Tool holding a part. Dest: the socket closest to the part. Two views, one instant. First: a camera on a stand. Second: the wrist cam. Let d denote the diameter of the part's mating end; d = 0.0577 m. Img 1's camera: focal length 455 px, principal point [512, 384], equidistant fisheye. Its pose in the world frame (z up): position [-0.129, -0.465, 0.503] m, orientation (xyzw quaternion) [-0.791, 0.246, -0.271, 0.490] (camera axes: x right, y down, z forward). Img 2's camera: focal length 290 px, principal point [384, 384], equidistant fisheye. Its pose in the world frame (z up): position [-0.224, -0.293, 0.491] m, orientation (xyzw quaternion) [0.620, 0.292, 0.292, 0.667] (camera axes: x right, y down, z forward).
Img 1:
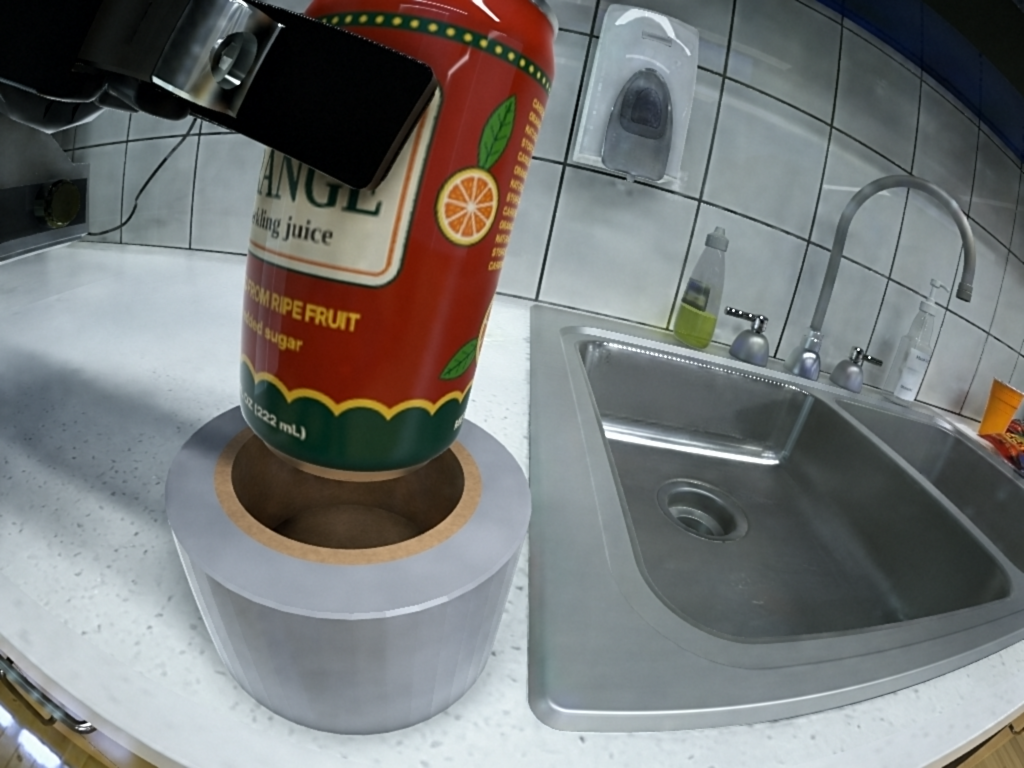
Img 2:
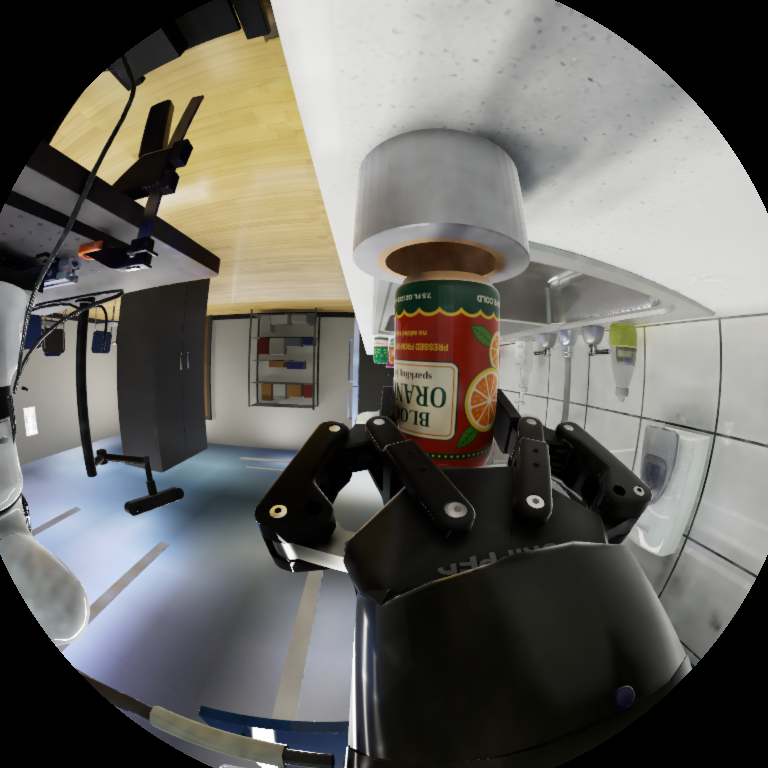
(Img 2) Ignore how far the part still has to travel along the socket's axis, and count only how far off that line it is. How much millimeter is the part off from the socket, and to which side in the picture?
3 mm to the right
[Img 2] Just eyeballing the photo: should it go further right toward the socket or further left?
It should go further left.
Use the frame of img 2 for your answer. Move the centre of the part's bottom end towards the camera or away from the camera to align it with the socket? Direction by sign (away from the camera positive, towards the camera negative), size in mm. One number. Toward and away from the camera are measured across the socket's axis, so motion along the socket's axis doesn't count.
0
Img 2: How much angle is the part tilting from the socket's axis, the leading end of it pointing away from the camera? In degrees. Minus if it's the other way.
-4
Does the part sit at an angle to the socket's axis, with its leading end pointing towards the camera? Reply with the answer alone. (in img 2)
Yes
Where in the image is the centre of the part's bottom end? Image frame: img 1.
[349, 427]
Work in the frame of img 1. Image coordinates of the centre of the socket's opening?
[348, 465]
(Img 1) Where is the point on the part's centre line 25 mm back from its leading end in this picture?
[360, 336]
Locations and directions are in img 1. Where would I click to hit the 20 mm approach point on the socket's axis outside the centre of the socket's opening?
[349, 397]
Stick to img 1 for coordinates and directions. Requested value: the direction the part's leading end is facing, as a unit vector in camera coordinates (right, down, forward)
[-0.25, 0.90, 0.36]
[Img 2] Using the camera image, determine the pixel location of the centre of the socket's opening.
[441, 264]
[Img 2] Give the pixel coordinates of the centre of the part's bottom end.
[447, 281]
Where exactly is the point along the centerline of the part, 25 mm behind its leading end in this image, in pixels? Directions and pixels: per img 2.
[447, 325]
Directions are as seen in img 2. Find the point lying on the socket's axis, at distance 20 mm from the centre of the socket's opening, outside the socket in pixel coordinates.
[441, 298]
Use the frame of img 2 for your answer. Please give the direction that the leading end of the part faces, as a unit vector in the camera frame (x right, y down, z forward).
[0.02, -0.99, -0.12]
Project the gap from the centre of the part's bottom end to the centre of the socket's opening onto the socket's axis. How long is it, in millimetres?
10 mm
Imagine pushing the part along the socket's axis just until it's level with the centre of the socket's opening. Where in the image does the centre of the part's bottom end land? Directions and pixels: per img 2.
[447, 264]
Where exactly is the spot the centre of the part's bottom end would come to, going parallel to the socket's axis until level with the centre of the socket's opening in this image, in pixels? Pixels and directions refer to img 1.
[348, 458]
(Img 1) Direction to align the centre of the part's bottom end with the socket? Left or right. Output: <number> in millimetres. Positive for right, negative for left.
0
